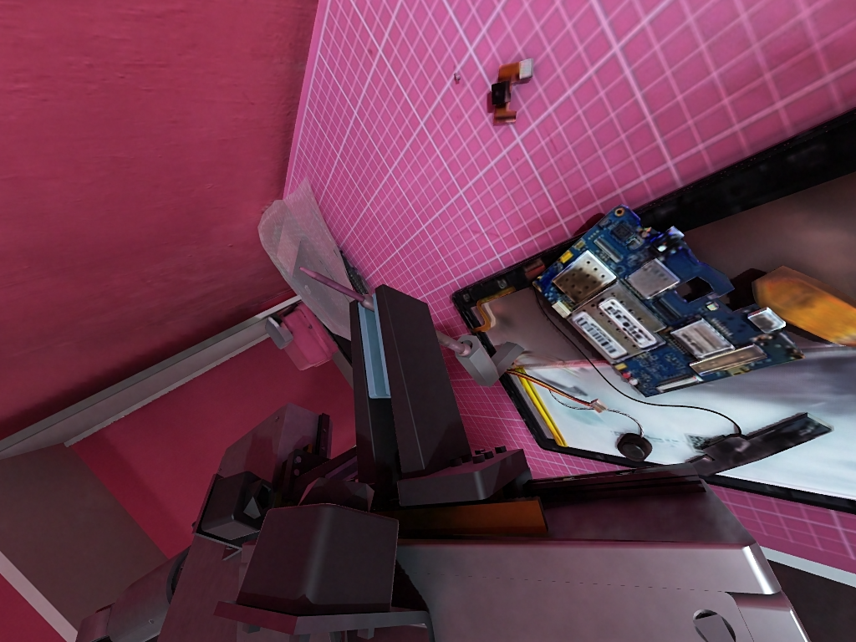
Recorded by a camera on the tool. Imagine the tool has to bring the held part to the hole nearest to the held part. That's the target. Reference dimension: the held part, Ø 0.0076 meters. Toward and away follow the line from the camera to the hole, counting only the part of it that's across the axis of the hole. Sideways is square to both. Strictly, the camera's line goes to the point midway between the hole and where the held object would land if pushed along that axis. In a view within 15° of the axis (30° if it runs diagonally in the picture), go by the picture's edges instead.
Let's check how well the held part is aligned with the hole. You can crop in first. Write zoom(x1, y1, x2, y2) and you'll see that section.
zoom(410, 290, 510, 390)
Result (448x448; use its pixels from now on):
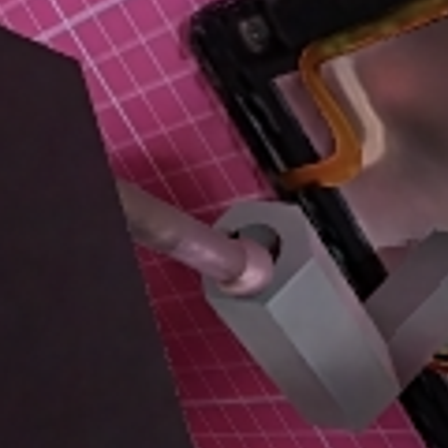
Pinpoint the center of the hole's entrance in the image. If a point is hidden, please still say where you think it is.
(251, 250)
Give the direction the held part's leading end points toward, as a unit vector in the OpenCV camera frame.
[0.57, 0.31, 0.76]
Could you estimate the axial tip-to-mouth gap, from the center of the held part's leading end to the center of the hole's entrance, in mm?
2.8
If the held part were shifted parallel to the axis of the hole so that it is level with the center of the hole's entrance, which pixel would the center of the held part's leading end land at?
(257, 281)
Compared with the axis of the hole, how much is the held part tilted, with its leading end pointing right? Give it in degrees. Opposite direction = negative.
14
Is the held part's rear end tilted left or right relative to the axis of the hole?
Left
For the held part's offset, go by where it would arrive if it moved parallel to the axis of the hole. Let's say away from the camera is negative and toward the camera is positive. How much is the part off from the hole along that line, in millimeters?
+4.8 mm
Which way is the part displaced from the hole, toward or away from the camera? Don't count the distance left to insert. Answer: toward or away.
toward
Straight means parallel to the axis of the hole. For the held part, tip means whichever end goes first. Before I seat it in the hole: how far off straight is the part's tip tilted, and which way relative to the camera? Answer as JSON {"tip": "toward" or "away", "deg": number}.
{"tip": "away", "deg": 7}
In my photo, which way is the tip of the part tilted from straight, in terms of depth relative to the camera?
Away from the camera
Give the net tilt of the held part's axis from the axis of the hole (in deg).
16
